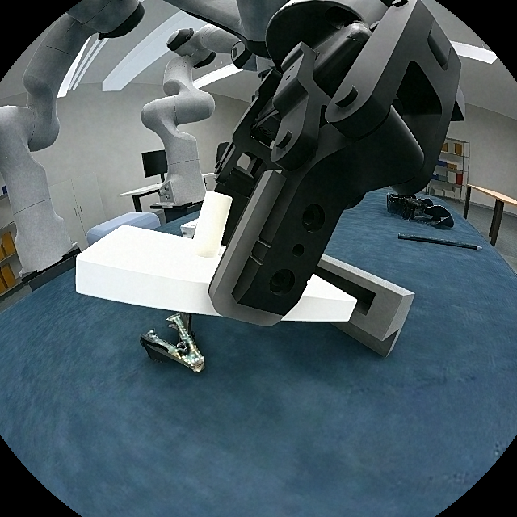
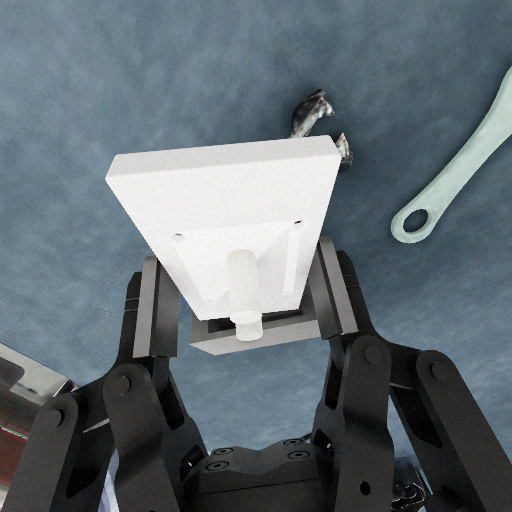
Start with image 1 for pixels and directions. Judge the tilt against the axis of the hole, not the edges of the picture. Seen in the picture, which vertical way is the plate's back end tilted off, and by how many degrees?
Up, 5°
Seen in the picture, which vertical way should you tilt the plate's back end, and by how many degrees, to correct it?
Down, 5°
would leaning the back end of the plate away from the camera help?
no
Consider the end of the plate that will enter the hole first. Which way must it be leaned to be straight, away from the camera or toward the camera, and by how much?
Away from the camera, 14°
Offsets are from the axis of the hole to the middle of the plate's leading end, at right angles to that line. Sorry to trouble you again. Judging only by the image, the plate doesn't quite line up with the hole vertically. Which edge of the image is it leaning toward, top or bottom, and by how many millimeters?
Bottom, 3 mm
